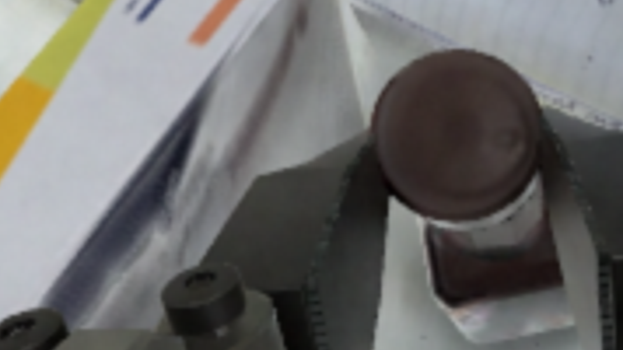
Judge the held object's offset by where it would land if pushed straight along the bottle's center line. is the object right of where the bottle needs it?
no
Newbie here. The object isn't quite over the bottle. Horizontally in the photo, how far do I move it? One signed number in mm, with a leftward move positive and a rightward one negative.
-3.1 mm
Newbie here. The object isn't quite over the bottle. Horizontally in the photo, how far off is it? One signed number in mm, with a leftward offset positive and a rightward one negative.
+3.1 mm
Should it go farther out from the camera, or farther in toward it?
Farther out from the camera, 5.5 mm.
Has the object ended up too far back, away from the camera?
No
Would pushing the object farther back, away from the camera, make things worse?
No
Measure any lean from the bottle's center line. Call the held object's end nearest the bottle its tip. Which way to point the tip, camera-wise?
Toward the camera.
